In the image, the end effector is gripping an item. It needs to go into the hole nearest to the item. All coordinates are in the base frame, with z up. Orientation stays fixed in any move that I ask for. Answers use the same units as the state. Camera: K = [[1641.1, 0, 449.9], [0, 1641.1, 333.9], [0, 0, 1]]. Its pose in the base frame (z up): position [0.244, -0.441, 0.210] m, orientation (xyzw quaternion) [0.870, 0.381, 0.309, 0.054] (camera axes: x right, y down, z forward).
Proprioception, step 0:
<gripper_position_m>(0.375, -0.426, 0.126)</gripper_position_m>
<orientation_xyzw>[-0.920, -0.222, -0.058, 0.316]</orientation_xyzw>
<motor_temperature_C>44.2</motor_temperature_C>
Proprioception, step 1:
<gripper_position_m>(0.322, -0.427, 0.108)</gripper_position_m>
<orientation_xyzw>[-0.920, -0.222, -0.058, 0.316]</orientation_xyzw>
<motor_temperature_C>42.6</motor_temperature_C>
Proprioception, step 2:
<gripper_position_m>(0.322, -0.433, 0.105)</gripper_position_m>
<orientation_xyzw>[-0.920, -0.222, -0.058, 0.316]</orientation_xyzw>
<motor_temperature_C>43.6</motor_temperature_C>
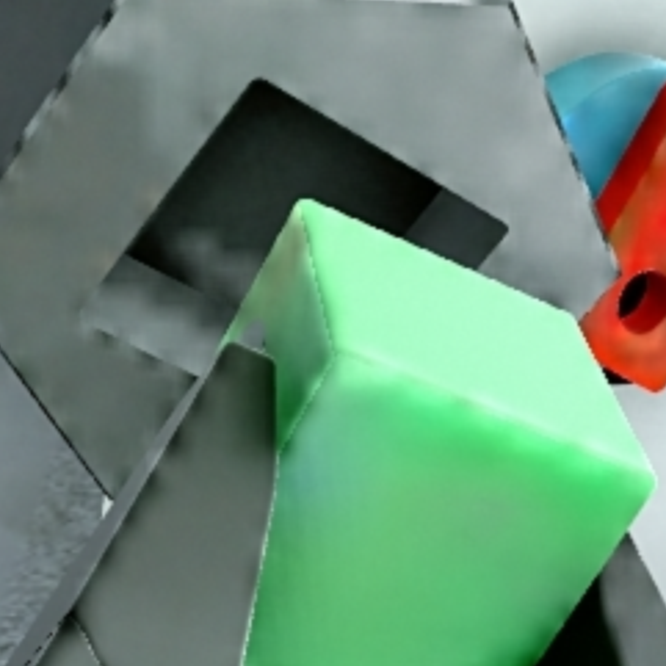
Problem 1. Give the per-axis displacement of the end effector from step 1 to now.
(0.000, -0.006, -0.003)
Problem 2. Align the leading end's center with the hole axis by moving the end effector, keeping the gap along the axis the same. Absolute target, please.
(0.319, -0.436, 0.104)
